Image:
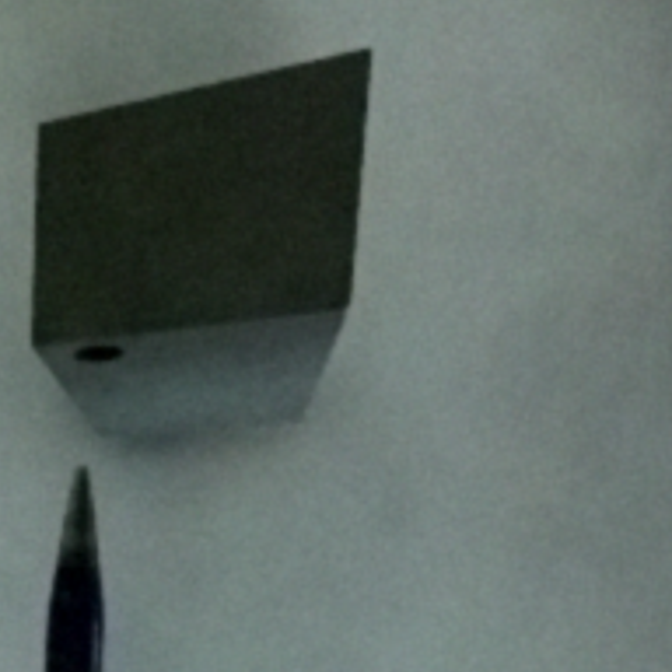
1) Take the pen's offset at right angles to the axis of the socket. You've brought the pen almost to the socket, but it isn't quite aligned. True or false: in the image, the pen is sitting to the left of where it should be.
True
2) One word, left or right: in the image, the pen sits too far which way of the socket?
left
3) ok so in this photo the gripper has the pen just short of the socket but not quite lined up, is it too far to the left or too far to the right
too far to the left
